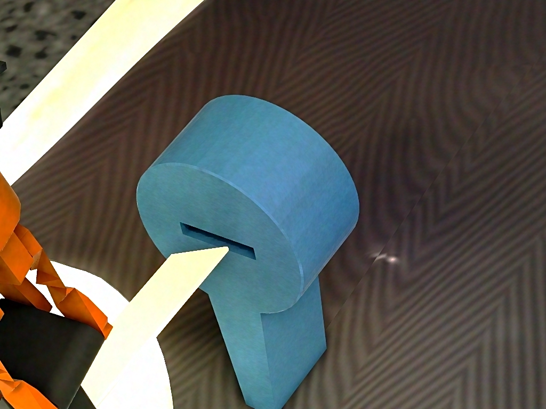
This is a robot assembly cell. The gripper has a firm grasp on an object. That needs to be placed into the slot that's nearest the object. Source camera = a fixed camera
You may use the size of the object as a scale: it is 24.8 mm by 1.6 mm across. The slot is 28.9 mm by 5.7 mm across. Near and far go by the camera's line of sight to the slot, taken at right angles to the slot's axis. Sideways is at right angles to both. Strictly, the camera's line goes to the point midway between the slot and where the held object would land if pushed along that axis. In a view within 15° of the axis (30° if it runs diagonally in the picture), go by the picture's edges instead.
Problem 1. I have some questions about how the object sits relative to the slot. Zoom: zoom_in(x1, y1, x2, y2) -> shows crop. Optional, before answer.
zoom_in(20, 79, 350, 409)
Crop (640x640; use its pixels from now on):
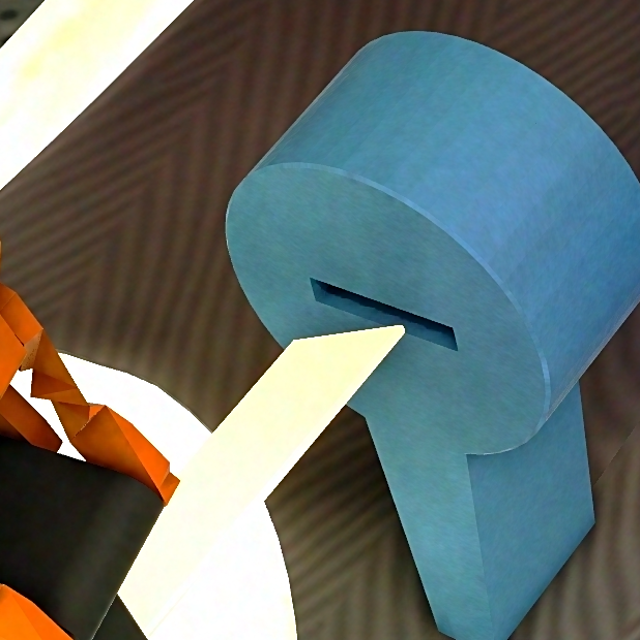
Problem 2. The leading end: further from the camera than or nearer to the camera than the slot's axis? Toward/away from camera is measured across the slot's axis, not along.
further
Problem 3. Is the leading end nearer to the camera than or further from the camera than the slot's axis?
further
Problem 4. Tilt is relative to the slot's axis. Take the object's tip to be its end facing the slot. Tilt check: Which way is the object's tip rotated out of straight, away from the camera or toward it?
The tip is rotated 7° away from the camera.
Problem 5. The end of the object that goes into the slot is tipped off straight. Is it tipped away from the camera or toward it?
away
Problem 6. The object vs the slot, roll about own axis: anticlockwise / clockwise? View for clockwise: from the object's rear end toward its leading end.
anticlockwise
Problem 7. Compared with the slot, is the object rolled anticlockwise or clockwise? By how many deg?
26° anticlockwise
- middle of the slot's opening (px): x=383, y=314
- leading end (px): x=349, y=335
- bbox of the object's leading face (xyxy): [294, 323, 406, 346]
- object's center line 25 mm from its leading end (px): x=270, y=428
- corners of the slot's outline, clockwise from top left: x=309, y=277, x=453, y=327, x=458, y=351, x=315, y=300
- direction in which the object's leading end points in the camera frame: [0.49, -0.59, 0.65]
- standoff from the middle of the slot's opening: 5.1 mm
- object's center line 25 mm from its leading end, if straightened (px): x=264, y=436
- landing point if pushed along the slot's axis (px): x=366, y=315
